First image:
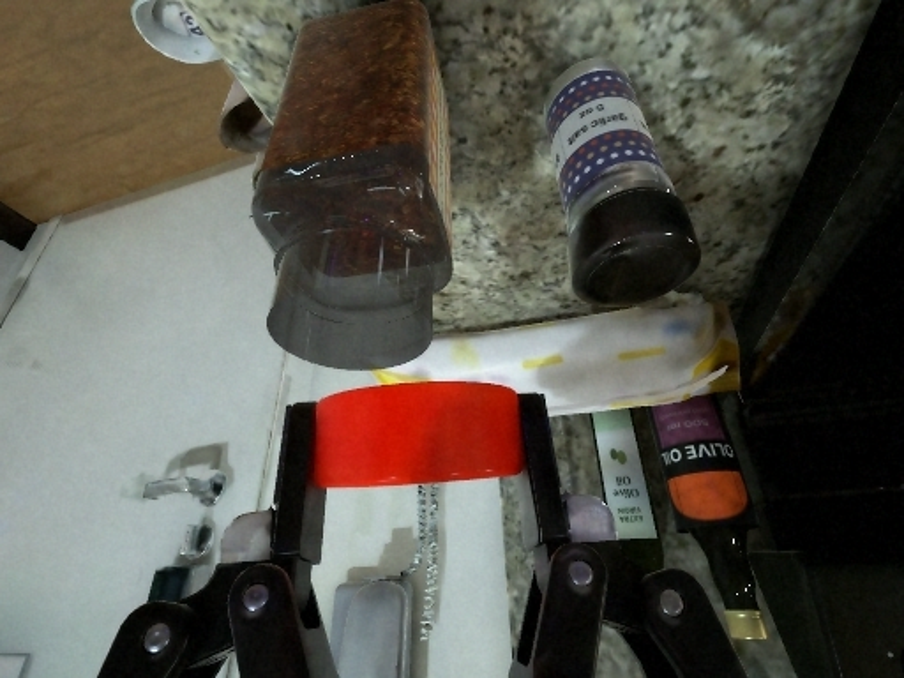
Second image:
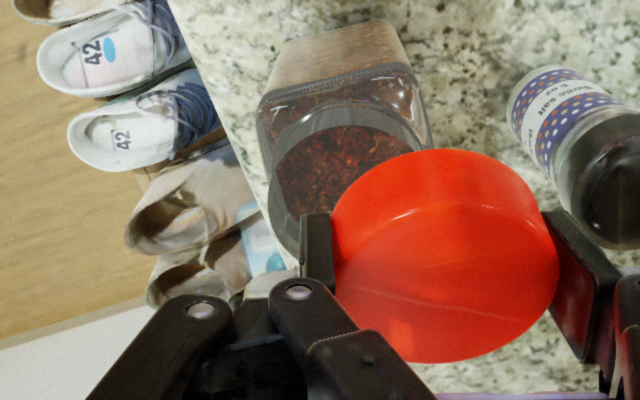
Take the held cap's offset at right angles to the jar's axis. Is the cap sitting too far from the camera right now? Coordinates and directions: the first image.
No

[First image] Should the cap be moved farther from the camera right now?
Yes

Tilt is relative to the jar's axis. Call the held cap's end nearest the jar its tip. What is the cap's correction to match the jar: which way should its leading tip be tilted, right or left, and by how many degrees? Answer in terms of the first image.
Right, 4 degrees

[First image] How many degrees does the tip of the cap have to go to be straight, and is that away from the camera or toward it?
13°, away from the camera

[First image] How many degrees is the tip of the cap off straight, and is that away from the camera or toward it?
13°, toward the camera

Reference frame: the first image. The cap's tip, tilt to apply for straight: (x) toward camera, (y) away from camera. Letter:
y

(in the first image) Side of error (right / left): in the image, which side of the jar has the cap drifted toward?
Right

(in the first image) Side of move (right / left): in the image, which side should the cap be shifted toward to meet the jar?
Left
